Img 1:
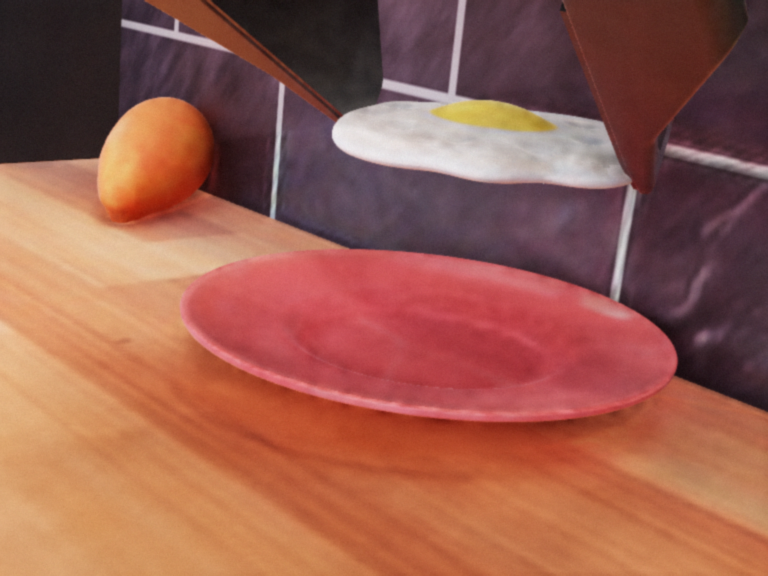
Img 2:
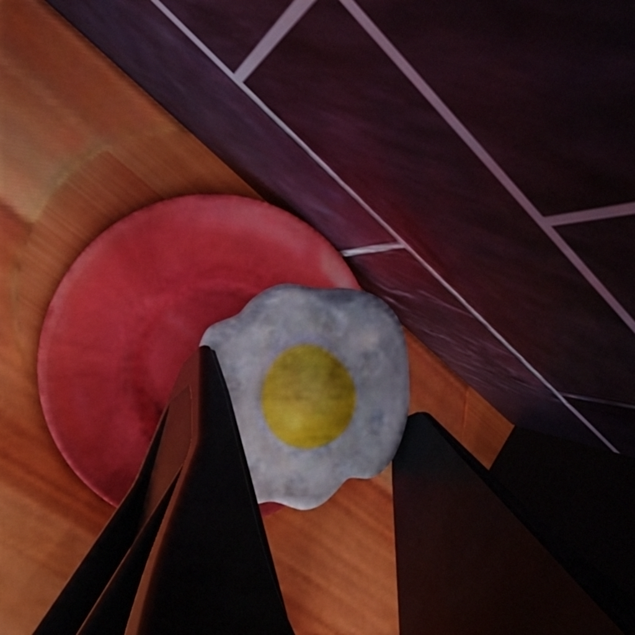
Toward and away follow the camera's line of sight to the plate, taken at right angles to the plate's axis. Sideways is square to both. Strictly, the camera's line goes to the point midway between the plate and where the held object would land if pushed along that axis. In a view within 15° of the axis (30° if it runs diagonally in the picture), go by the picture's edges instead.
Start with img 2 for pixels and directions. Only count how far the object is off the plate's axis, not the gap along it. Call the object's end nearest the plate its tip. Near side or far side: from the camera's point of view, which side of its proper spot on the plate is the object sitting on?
Far side
